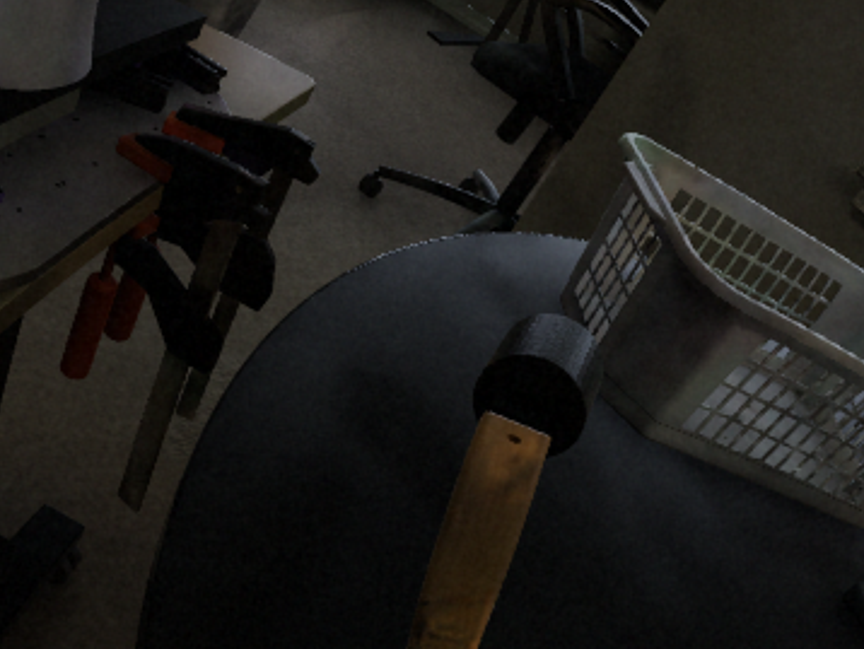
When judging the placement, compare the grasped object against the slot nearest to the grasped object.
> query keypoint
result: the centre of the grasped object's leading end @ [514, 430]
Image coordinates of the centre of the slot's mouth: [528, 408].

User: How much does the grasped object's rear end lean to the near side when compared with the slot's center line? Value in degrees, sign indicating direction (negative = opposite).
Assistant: 0
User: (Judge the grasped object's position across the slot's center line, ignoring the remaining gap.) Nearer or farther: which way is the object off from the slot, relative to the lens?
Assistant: Nearer
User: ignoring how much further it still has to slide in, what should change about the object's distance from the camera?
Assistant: make it farther
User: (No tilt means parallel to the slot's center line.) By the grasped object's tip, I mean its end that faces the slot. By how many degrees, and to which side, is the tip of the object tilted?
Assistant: 4° to the left
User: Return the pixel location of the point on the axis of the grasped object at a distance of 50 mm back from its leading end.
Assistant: [489, 505]
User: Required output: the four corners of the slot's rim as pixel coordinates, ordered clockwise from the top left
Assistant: [500, 383], [565, 411], [556, 433], [492, 406]
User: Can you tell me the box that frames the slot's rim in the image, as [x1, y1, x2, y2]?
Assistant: [492, 383, 565, 433]
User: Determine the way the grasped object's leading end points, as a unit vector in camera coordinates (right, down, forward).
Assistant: [0.25, -0.61, 0.75]
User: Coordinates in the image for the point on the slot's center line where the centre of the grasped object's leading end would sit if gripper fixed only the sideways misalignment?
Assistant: [508, 448]
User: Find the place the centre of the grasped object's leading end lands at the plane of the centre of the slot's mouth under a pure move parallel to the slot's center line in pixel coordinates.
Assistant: [534, 390]
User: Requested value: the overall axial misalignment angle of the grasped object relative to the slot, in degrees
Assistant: 4°
